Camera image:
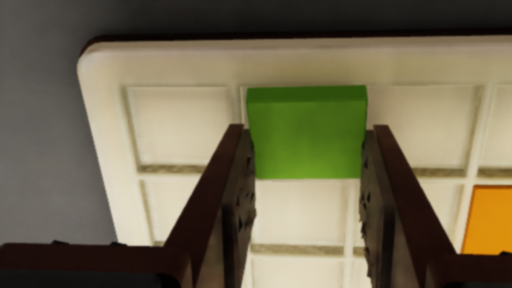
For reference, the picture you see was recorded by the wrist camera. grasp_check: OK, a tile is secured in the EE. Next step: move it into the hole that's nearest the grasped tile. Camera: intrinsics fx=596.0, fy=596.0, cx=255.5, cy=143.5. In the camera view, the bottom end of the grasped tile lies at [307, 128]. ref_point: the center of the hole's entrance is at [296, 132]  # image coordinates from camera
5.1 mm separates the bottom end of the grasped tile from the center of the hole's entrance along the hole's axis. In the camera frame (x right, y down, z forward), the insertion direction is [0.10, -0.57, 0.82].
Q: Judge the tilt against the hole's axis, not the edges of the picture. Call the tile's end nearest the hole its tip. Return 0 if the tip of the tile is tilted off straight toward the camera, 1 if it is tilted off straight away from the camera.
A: 0

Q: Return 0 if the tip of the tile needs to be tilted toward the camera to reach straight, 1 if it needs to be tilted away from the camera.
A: 1

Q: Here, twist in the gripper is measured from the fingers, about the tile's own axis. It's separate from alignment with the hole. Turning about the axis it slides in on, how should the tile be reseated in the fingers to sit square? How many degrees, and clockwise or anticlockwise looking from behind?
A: 2 degrees clockwise

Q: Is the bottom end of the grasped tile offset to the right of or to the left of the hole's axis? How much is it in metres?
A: right, 0.0026 m

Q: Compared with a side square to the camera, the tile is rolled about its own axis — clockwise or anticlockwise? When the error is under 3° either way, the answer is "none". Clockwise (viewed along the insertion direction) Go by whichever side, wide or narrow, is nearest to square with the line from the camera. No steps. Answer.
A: none

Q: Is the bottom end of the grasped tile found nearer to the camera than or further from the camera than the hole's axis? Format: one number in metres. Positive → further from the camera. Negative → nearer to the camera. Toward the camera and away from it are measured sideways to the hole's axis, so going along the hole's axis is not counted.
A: -0.0047

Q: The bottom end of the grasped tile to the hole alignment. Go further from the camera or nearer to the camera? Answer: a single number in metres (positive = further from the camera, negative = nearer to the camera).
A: +0.0047

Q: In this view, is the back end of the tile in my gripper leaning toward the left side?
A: No

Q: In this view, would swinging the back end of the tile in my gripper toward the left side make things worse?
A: No

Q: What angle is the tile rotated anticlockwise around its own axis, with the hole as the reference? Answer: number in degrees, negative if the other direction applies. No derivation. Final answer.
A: +2

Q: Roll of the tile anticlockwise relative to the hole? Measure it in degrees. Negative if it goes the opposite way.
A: +2

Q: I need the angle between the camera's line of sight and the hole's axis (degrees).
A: 34°

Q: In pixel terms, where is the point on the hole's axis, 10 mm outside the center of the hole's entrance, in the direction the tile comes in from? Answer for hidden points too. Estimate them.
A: [294, 156]

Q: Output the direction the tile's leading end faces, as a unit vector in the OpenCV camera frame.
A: [0.06, -0.72, 0.69]

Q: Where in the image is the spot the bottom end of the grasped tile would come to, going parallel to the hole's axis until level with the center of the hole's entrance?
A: [308, 117]
